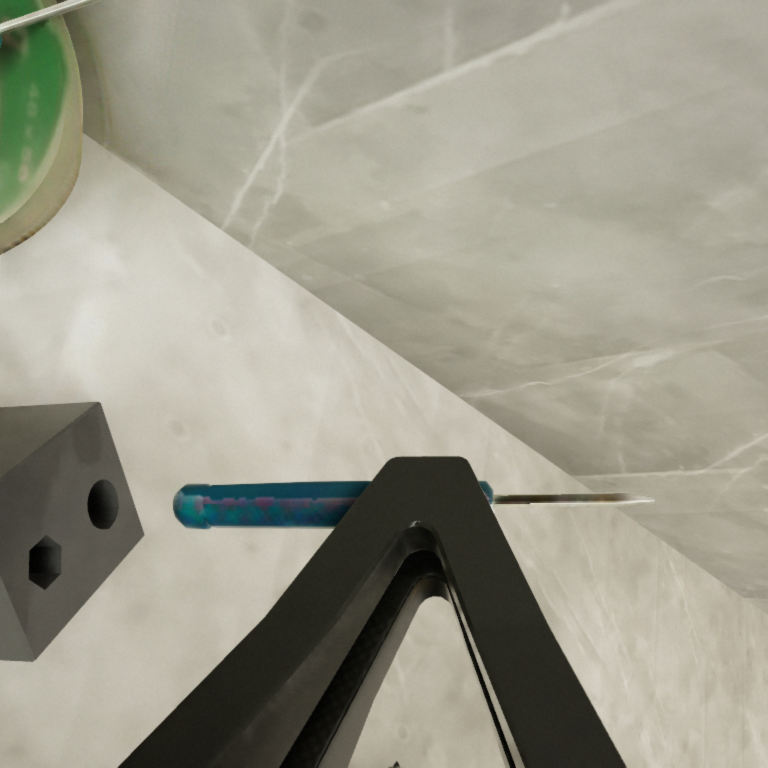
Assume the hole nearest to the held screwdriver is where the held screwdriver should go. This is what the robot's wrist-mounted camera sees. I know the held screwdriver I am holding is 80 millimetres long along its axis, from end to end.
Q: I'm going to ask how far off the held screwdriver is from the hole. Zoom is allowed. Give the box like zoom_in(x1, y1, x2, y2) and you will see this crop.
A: zoom_in(0, 350, 390, 740)
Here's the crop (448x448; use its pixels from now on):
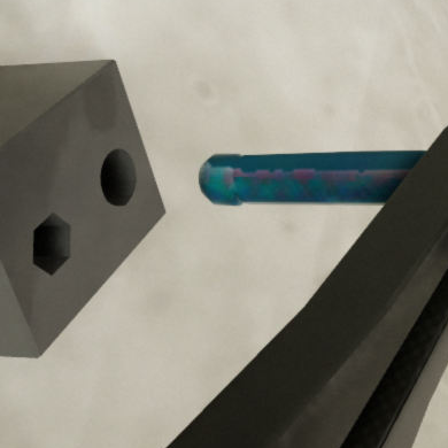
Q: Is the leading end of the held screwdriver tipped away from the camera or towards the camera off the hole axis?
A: Towards
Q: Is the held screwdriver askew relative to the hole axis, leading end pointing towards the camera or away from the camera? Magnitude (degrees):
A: 5.3 degrees towards
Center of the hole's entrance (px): [118, 178]
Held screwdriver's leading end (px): [204, 179]
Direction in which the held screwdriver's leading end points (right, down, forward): [-0.98, 0.04, 0.20]
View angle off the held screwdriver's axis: 64.2 degrees
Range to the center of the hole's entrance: 15.9 cm
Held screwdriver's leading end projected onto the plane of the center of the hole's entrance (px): [118, 180]
